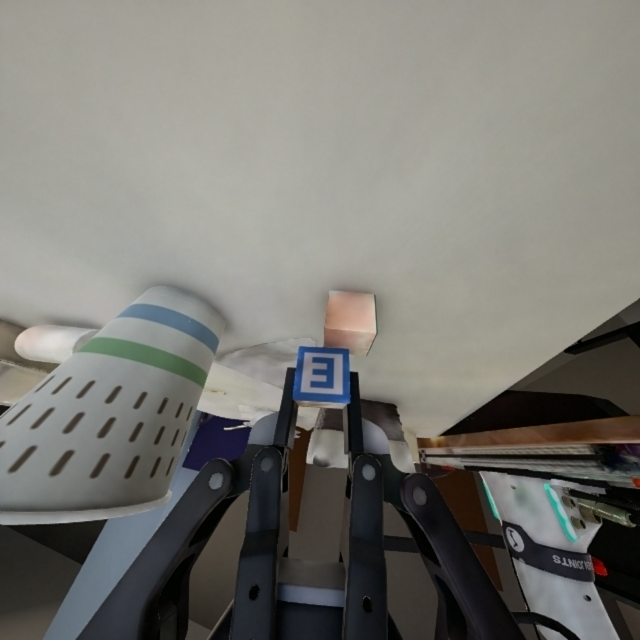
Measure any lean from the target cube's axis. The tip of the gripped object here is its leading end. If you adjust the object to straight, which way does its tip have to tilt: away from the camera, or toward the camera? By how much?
Away from the camera, 6 degrees
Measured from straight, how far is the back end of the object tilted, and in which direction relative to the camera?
6°, away from the camera
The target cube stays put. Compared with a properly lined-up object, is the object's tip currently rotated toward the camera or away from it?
The tip is rotated 6° toward the camera.
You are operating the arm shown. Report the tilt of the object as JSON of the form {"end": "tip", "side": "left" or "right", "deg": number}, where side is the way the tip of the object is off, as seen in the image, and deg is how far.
{"end": "tip", "side": "left", "deg": 3}
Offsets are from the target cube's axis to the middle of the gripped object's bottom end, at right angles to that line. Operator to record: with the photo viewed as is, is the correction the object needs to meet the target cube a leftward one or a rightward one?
Rightward
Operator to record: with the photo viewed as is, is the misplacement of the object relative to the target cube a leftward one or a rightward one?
Leftward
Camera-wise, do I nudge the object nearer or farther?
nearer
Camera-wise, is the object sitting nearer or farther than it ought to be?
farther
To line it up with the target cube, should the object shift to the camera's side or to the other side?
the camera's side
